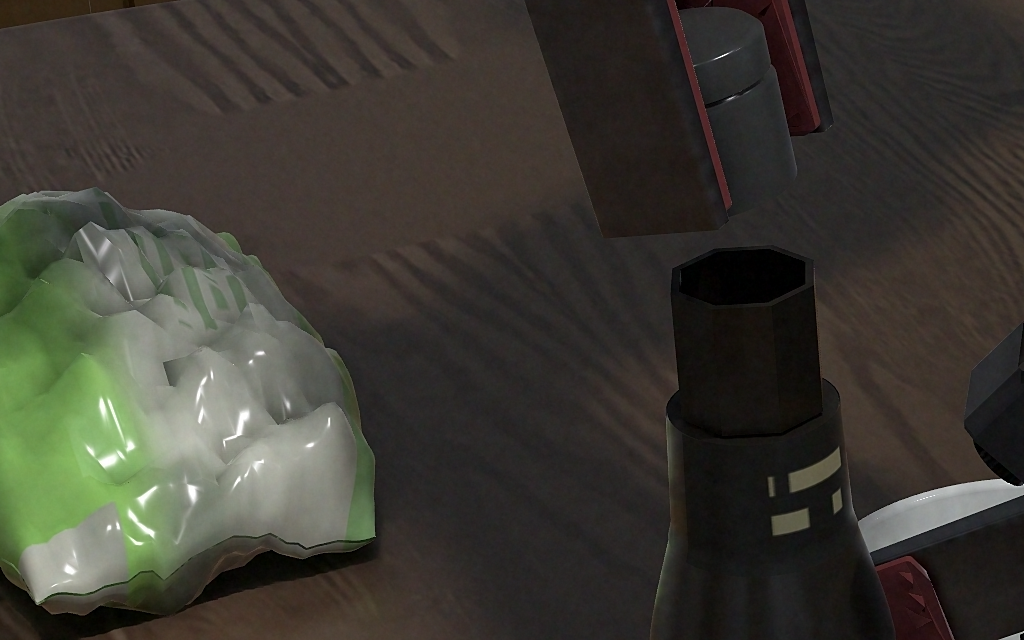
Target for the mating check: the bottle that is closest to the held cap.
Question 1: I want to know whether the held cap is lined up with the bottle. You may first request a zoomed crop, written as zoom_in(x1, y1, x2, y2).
zoom_in(510, 70, 830, 390)
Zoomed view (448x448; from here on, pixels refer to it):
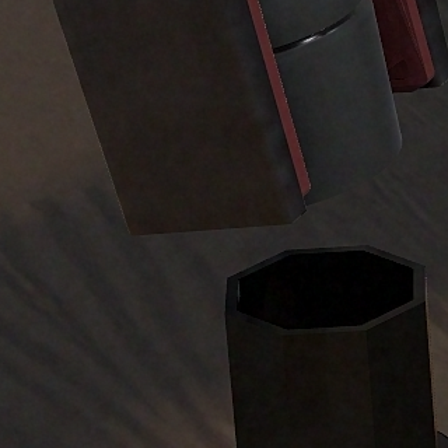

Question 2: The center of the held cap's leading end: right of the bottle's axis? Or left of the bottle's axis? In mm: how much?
Left, 5 mm

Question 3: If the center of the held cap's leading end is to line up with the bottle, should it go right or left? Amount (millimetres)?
Right, 5 mm

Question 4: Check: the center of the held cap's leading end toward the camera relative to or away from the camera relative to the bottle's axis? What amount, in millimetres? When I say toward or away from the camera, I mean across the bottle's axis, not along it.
Toward, 4 mm

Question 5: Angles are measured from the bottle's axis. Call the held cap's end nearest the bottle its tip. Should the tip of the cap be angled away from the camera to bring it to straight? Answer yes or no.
yes

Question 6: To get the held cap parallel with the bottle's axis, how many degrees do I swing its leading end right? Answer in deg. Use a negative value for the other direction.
-7

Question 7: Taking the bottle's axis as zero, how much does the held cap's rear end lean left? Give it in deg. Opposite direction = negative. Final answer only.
7

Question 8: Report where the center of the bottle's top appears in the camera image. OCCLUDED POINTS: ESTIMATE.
(324, 289)

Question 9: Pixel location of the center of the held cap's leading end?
(272, 166)

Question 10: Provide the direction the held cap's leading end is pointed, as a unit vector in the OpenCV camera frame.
[0.22, 0.90, 0.36]

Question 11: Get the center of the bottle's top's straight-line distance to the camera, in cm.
70.1 cm

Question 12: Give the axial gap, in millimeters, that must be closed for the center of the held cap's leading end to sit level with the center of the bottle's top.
18 mm

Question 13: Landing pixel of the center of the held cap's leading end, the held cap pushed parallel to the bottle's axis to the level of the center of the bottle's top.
(284, 305)

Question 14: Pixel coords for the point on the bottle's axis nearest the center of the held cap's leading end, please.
(313, 151)
